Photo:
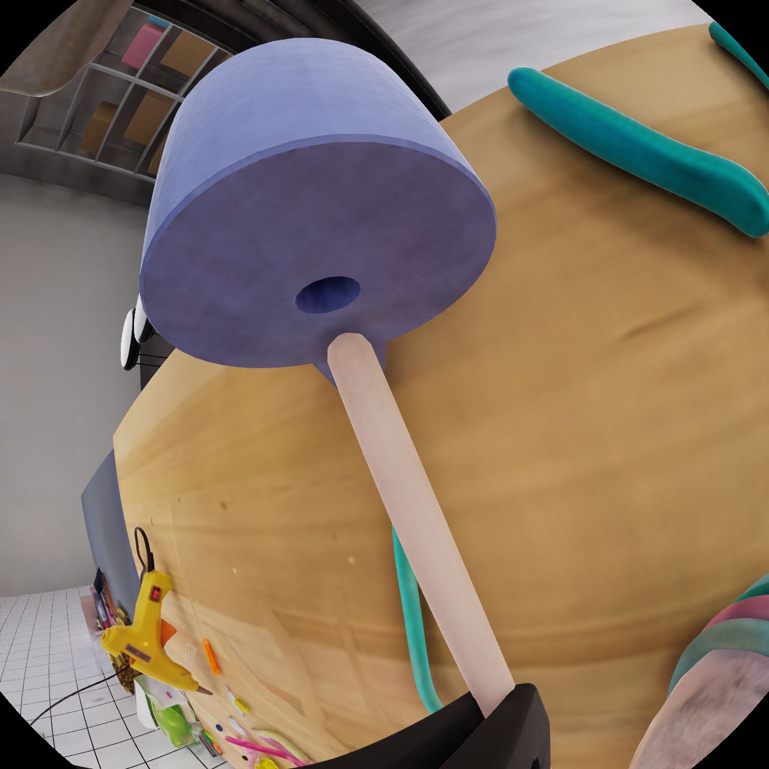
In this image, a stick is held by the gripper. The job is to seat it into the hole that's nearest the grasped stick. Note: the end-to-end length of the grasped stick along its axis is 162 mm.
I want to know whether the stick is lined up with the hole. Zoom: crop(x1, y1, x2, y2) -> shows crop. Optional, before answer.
crop(140, 200, 460, 520)
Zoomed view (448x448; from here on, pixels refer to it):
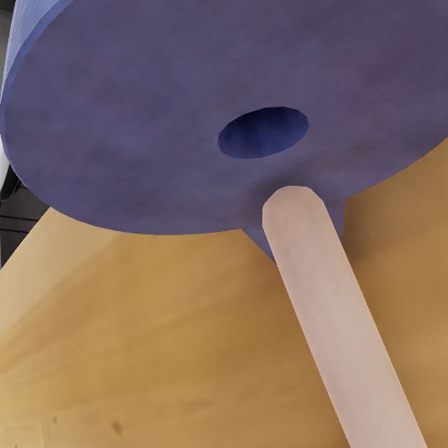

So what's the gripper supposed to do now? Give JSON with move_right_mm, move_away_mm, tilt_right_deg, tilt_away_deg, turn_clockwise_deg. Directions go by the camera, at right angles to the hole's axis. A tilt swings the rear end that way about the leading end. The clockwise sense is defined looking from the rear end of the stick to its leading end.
{"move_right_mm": -0.6, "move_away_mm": -9.2, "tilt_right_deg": -7, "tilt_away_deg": 0, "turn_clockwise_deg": 0}
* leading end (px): (283, 191)
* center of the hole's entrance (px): (263, 134)
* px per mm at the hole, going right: 9.6
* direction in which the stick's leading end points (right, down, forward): [-0.39, -0.89, 0.23]
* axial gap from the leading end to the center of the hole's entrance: 2.9 mm
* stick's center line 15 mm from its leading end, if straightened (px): (316, 312)
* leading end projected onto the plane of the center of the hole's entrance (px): (278, 171)
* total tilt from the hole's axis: 7°
